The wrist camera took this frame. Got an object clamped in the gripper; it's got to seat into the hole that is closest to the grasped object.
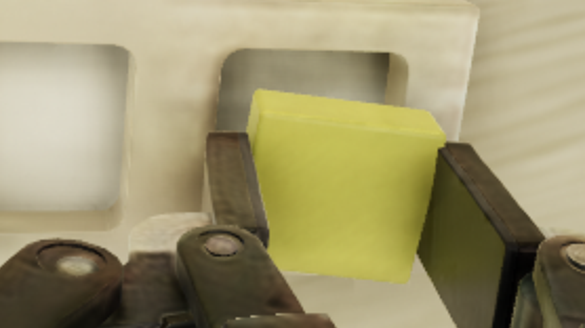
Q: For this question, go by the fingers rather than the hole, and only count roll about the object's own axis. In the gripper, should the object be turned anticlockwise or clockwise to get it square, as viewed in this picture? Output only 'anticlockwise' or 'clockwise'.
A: anticlockwise
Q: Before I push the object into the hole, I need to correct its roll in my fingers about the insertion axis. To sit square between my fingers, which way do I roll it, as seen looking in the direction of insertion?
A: Counterclockwise
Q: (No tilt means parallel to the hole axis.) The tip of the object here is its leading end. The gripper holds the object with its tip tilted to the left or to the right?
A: The tip is tilted to the right.
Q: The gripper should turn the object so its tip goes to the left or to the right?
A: So the tip goes to the left.
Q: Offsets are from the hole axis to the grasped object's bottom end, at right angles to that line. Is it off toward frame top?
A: No
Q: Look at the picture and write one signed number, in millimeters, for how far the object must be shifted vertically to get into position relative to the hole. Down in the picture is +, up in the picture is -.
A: -3.4 mm
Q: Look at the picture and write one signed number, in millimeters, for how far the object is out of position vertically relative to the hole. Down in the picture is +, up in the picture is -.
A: +3.4 mm
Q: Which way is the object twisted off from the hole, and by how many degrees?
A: Clockwise, 4°
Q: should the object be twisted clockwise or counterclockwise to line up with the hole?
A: counterclockwise
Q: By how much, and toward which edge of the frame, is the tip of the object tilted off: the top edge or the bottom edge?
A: 3° toward the top edge
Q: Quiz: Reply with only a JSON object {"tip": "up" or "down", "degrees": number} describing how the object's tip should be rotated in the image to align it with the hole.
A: {"tip": "down", "degrees": 3}
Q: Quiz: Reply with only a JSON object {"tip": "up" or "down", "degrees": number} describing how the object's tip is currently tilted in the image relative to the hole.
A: {"tip": "up", "degrees": 3}
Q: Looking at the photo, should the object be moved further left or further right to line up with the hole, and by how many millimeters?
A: Further left, 1.8 mm
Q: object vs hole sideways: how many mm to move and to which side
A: 1.8 mm, left
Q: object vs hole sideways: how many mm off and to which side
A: 1.8 mm, right
